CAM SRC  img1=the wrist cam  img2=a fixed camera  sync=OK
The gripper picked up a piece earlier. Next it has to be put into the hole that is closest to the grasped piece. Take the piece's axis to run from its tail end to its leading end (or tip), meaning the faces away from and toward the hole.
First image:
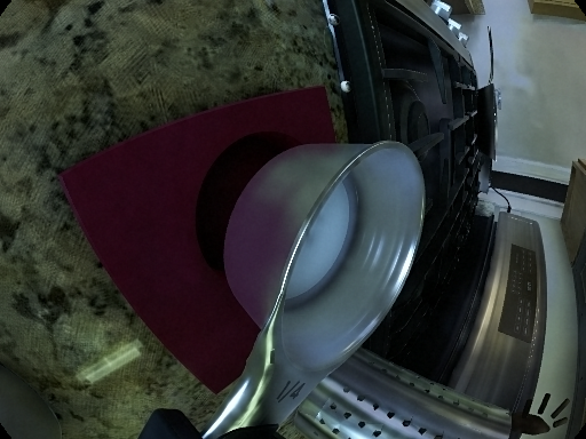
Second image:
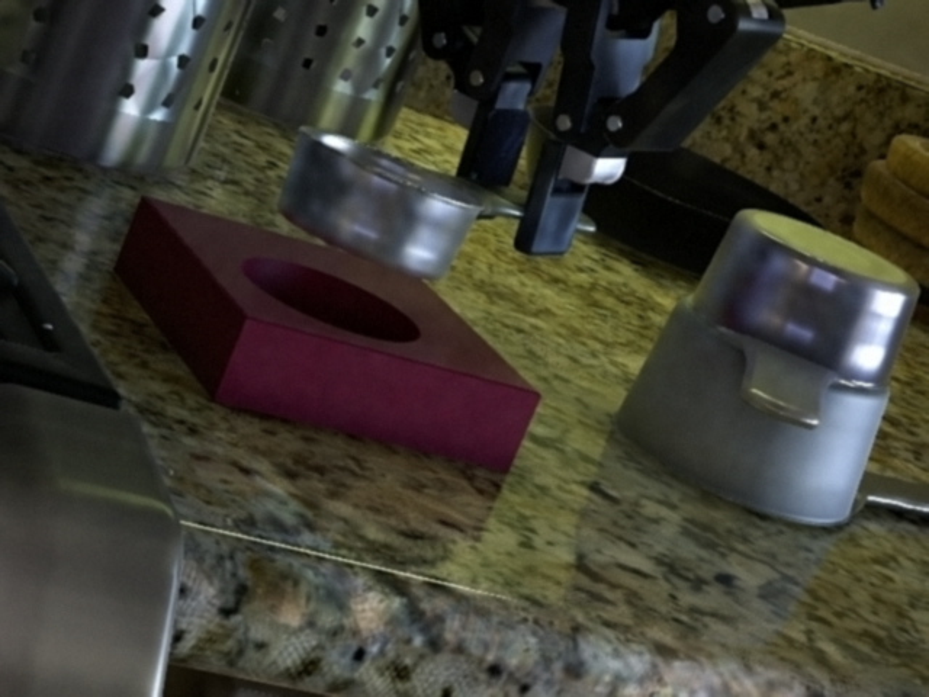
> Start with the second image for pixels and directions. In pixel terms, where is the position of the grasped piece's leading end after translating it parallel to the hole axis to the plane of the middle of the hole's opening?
(337, 298)

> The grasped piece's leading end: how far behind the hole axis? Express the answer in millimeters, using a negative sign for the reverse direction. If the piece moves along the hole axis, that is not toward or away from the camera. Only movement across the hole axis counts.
3.6

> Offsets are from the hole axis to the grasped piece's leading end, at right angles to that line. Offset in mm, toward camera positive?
-3.6 mm

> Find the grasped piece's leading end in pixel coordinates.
(358, 245)

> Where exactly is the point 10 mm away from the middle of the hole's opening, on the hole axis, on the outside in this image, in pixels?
(343, 268)

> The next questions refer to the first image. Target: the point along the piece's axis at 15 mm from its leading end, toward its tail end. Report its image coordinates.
(342, 253)

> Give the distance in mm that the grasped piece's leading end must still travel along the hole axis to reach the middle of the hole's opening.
17.5 mm

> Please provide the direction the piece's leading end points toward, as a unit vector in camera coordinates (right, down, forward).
[-0.65, -0.28, 0.70]

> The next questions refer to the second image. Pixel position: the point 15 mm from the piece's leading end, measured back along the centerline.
(378, 199)

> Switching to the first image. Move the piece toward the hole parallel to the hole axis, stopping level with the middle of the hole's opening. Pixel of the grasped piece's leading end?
(267, 223)

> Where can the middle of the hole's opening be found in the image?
(272, 213)

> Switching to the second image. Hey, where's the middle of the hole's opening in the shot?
(331, 299)

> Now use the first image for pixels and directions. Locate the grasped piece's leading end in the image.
(303, 235)

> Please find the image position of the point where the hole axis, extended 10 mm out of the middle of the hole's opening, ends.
(291, 219)

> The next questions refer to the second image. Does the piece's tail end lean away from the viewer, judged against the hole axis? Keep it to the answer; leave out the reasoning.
yes

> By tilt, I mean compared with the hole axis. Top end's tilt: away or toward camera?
away

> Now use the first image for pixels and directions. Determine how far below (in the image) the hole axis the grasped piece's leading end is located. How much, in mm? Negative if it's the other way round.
3.8

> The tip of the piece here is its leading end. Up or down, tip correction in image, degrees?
Down 5°
